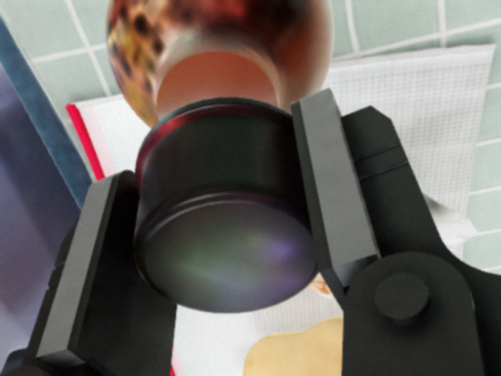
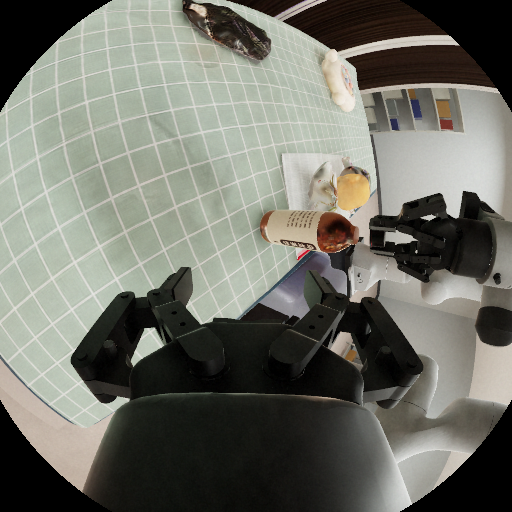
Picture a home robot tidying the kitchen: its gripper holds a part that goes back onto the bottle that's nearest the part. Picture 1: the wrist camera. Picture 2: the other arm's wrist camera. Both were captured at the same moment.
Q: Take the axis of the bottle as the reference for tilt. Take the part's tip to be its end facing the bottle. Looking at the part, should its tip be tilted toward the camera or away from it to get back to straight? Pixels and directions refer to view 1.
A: away

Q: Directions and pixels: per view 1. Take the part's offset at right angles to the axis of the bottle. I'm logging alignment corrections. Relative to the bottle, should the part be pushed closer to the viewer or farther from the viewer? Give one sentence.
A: It should be pushed closer to the viewer.

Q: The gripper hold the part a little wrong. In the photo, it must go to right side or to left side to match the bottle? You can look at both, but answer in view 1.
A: Left side

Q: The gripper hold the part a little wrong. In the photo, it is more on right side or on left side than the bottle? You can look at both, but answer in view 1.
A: Right side

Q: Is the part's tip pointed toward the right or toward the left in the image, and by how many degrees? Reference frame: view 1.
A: Toward the left, 2°

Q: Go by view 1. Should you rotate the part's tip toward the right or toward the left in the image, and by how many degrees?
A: Toward the right, 2°

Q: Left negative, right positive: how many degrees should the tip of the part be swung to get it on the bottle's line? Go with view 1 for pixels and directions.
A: 2°
